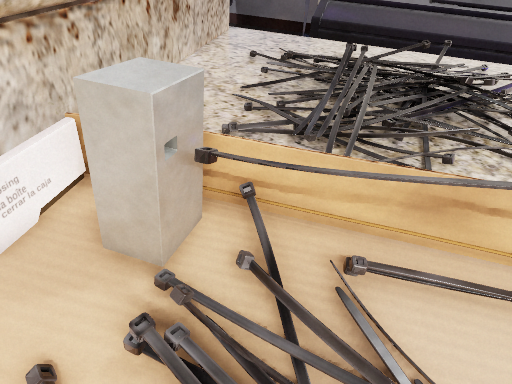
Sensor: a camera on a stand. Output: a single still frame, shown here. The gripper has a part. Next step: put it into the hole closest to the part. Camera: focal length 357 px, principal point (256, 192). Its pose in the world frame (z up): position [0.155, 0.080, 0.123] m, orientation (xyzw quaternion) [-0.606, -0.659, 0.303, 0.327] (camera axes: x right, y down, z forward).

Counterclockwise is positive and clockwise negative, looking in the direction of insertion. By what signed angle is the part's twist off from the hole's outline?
-14°

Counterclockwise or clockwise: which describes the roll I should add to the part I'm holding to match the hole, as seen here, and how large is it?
Counterclockwise, 14°.

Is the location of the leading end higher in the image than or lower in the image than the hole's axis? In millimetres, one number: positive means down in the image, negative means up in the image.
-0.3

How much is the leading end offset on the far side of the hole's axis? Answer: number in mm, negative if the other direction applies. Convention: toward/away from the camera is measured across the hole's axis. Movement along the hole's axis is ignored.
0.2

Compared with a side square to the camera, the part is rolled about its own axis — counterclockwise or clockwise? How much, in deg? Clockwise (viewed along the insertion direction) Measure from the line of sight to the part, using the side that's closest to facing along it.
13° counterclockwise

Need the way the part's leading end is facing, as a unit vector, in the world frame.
[-0.27, -0.95, -0.12]

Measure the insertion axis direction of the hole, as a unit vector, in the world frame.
[-0.27, -0.96, 0.00]

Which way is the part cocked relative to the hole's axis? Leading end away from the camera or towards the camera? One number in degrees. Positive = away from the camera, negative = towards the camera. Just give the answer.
4

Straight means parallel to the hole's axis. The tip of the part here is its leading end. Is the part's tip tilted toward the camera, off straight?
No.

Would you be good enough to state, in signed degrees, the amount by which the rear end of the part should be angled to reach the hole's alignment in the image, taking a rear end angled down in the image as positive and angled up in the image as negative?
+5°
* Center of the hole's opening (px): (171, 148)
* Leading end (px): (197, 153)
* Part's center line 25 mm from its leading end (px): (258, 161)
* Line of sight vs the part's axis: 63°
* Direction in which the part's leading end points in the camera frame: [-0.94, -0.15, 0.29]
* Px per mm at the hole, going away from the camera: 1.2
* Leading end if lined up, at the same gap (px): (197, 154)
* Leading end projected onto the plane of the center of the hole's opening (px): (171, 147)
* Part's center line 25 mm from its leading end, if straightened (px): (258, 168)
